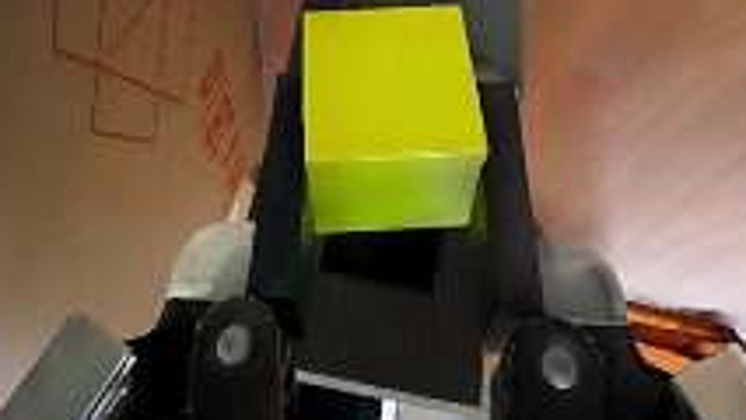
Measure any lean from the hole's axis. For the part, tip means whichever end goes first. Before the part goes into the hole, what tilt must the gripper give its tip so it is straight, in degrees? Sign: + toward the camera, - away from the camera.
-5°
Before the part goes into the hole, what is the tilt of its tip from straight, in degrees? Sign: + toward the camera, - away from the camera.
+5°
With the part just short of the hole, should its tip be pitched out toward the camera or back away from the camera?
Back away from the camera
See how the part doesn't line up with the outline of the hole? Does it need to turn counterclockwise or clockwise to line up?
clockwise
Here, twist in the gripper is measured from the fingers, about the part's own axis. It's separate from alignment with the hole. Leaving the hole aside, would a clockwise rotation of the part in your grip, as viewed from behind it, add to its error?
No
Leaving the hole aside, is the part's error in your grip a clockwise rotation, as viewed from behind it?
No
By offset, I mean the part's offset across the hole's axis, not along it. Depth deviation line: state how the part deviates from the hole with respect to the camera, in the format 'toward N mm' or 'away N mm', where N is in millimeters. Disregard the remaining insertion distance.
toward 3 mm
